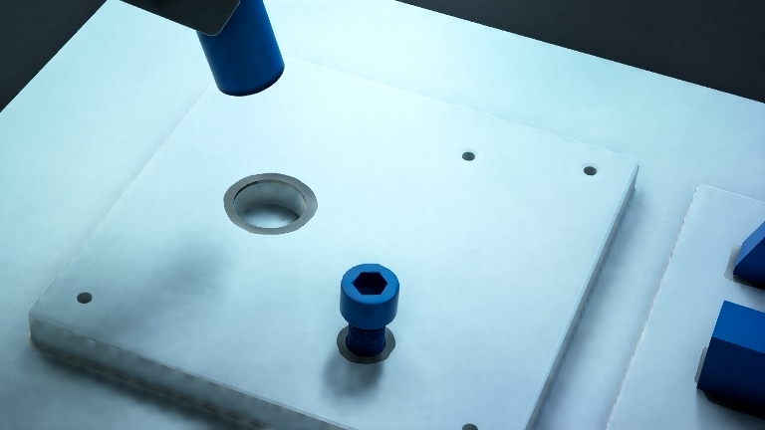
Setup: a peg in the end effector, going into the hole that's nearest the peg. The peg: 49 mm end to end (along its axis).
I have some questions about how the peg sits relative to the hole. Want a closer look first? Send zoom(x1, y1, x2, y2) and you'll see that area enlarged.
zoom(70, 0, 400, 330)
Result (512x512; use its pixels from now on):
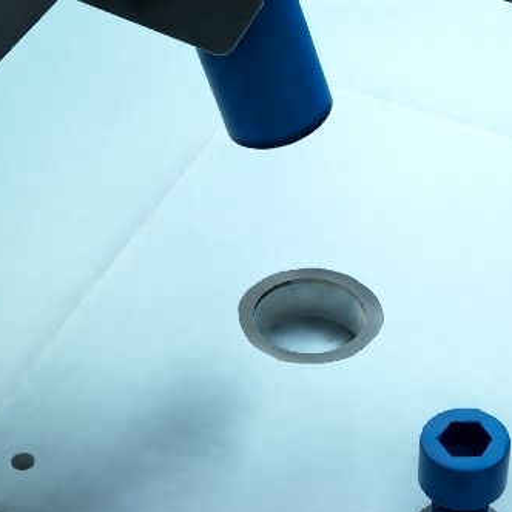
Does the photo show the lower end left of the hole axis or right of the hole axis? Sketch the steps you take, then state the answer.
Lower end at [280, 116], hole at [309, 315]
Gap along the axis ≈ 37.7 mm
Pushed straight in, it lands at [279, 313]
Its miss has a component of 30.0 px left
Scale that way ≈ 6.56 px/mm
Offset = 30.0 / 6.56 = 4.6 mm
Answer: left
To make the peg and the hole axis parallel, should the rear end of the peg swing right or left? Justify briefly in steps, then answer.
Lower end at [280, 116]
10 mm back along its center line: [260, 60]
If it were straight, that would be at [280, 59]
The difference has a component of 20.7 px left
At about 7.19 px/mm, that's 20.7 / 7.19 = 2.9 mm
Its rear end leans asin(2.9 / 10) = 17° that way, so its lower end points right
Answer: right
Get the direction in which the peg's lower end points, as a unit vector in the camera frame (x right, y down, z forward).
[0.23, 0.73, 0.65]
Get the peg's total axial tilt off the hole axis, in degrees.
17°
